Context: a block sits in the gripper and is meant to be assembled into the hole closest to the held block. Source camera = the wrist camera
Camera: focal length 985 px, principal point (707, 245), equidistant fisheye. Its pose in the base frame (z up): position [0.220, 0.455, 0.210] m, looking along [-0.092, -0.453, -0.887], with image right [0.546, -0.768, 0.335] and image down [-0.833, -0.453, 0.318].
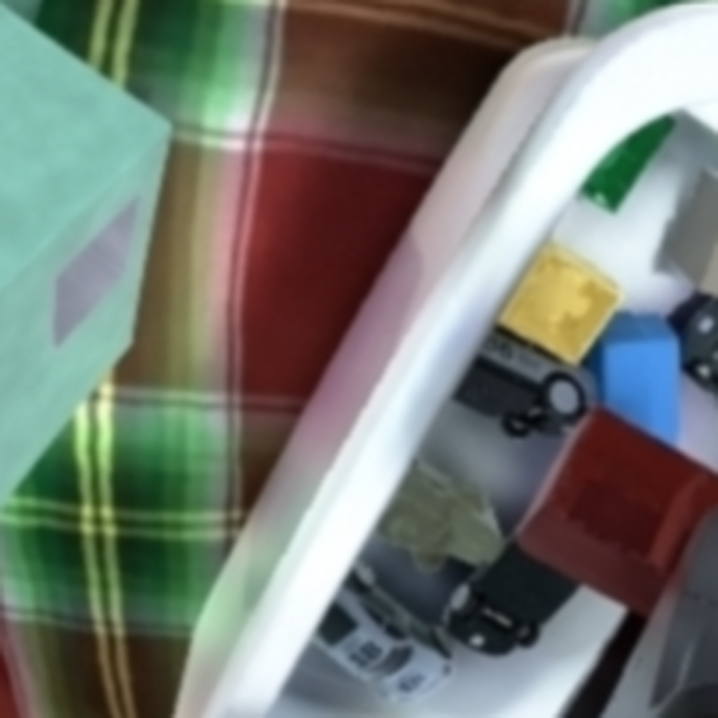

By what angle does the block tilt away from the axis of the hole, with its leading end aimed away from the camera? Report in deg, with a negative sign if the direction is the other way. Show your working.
Leading end at (550, 474)
20 mm back along its center line: (651, 532)
If it were straight, that would be at (650, 529)
The difference has a component of 2.6 px closer to the camera
At about 1.64 px/mm, that's 2.6 / 1.64 = 1.6 mm
Its tail end leans asin(1.6 / 20) = 5° that way, so its leading end points farther from the camera
=> 5
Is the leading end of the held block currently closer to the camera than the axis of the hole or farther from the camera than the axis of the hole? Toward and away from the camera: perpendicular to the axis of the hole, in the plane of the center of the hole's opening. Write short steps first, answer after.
Leading end at (550, 474), hole at (94, 274)
Gap along the axis ≈ 85.2 mm
Pushed straight in, it lands at (127, 209)
Its miss has a component of 6.2 px closer to the camera
Scale that way ≈ 1.84 px/mm
Offset = 6.2 / 1.84 = 3.4 mm
=> Closer
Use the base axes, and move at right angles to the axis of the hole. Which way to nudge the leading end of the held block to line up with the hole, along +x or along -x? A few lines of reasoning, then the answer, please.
Move down in the image ≈ 12.5 mm, along [-0.91, 0.11, 0.39]
Move farther from the camera ≈ 3.4 mm, along [-0.41, -0.26, -0.88]
x: 12.5 × -0.91 + 3.4 × -0.41 = -12.8 mm
=> -x
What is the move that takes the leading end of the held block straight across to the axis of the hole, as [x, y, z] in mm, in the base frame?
[-12.8, 0.6, 1.9]
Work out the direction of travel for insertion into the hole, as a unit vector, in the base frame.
[0.00, 0.96, -0.28]
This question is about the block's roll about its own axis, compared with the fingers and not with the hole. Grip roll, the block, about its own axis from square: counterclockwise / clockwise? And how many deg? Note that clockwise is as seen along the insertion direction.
Counterclockwise, 23°
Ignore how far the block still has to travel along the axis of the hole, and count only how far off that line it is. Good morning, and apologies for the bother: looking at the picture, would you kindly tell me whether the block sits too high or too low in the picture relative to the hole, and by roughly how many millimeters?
Too high, by 12.5 mm
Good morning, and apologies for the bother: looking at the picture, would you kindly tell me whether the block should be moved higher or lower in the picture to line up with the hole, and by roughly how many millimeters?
Lower, by 12.5 mm
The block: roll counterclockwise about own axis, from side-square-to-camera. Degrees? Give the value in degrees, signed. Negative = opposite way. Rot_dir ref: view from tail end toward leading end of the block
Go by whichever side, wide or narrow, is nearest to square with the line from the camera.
-27
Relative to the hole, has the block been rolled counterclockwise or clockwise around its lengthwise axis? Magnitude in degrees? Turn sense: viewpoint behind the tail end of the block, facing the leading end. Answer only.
Counterclockwise, 10°
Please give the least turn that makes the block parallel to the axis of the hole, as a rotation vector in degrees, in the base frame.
[5, 0, -1]
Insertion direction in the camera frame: [-0.83, -0.52, -0.18]
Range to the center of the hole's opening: 17.8 cm
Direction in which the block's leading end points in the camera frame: [-0.84, -0.53, -0.10]
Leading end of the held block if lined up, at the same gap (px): (512, 536)
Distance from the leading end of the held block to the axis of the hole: 12.9 mm
